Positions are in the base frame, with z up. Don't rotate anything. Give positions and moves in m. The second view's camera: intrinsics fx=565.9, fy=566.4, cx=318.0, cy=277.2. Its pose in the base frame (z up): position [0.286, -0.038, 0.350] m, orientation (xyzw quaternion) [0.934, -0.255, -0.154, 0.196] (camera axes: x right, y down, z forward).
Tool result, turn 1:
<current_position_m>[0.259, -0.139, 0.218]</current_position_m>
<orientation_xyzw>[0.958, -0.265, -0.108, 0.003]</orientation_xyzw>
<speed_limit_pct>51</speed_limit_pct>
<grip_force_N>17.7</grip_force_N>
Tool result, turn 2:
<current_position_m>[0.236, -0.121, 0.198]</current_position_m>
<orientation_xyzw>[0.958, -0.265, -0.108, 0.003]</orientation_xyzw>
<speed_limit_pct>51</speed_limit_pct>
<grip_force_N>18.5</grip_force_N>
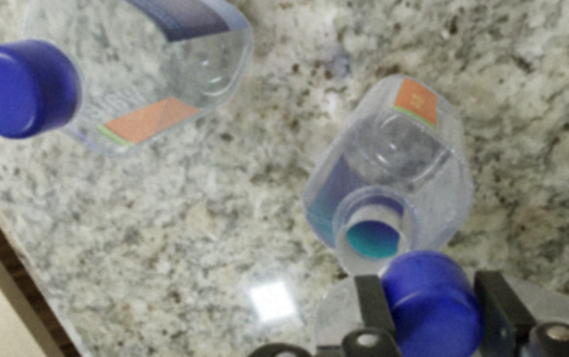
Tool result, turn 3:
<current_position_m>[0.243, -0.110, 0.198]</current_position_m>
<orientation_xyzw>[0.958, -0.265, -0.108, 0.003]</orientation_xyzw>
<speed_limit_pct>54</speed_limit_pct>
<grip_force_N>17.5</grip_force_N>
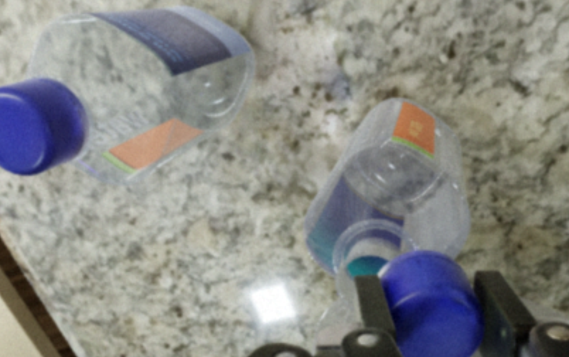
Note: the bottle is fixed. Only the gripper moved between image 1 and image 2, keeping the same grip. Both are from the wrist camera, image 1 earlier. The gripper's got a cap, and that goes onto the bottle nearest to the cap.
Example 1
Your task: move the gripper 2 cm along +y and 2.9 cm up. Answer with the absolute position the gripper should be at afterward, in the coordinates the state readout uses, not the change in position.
[0.243, -0.090, 0.227]
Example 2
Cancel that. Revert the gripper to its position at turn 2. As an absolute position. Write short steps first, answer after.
Now at [0.243, -0.110, 0.198]
Move by [-0.007, -0.011, 0.000]
x: 0.243 - 0.007 = 0.236
y: -0.110 - 0.011 = -0.121
z: 0.198 + 0.000 = 0.198
Final answer: [0.236, -0.121, 0.198]
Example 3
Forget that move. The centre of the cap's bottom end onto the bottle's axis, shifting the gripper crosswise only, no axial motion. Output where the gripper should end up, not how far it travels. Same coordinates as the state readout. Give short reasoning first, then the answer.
Now at [0.243, -0.110, 0.198]
Move by [-0.017, 0.004, 0.000]
x: 0.243 - 0.017 = 0.226
y: -0.110 + 0.004 = -0.106
z: 0.198 + 0.000 = 0.198
Final answer: [0.226, -0.106, 0.198]
